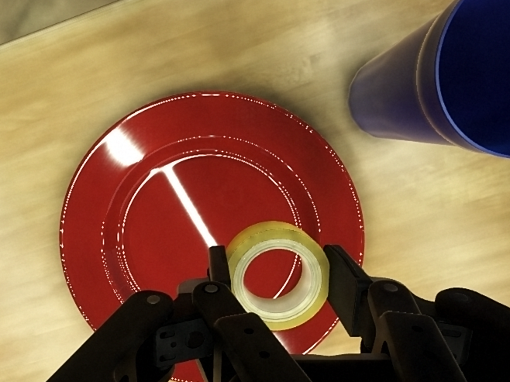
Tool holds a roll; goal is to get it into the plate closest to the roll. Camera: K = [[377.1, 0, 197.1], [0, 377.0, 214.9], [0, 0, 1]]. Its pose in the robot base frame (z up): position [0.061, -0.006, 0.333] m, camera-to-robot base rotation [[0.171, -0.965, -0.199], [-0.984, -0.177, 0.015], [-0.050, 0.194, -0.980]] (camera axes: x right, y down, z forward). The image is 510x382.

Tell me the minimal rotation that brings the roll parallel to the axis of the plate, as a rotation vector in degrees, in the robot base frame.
[-3, 0, 0]
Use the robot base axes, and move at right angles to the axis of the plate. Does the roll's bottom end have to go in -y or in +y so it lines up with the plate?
+y
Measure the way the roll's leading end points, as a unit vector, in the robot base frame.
[0.01, 0.06, -1.00]
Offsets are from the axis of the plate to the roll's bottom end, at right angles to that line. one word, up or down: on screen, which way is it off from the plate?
up
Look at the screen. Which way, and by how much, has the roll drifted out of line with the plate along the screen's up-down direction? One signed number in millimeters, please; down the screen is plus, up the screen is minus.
-34 mm
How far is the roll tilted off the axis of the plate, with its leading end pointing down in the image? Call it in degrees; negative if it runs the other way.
-1
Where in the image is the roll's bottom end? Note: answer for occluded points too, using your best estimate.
(270, 269)
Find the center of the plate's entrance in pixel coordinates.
(208, 248)
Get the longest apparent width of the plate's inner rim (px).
232
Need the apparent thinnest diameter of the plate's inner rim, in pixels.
224
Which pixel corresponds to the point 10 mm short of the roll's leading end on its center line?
(275, 277)
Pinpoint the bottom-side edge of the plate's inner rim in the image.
(208, 353)
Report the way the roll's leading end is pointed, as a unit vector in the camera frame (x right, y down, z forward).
[0.00, -0.21, 0.98]
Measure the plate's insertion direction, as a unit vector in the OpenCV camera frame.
[0.05, -0.19, 0.98]
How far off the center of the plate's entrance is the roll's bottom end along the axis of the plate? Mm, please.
Unclear at this size: about 134 to 168 mm. A closer look would help.
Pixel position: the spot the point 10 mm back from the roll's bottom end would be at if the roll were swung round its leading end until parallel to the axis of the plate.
(274, 277)
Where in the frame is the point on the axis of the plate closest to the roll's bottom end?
(202, 336)
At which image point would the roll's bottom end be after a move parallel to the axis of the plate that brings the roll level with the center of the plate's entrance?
(245, 209)
